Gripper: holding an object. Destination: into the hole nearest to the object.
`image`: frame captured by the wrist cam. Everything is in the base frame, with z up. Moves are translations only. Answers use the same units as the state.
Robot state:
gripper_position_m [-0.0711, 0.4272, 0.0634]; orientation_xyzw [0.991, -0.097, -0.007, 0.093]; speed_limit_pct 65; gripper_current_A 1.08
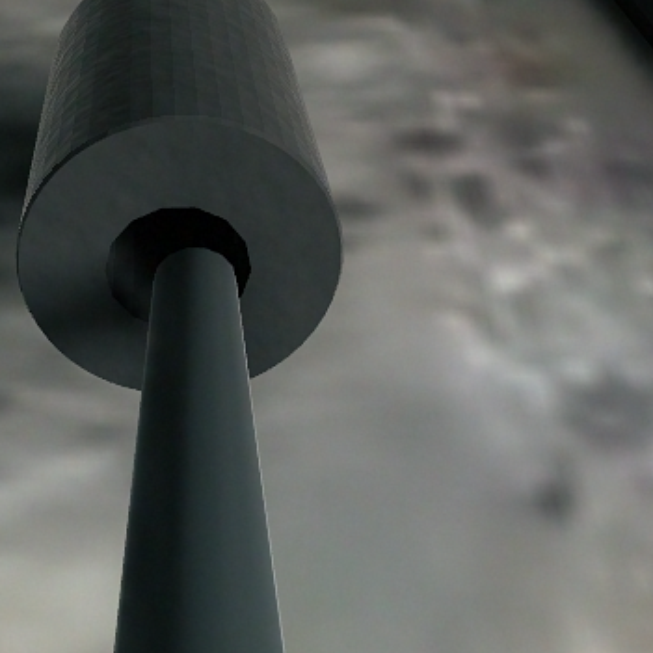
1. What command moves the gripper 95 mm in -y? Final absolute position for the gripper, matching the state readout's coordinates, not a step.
[-0.0711, 0.3322, 0.0634]
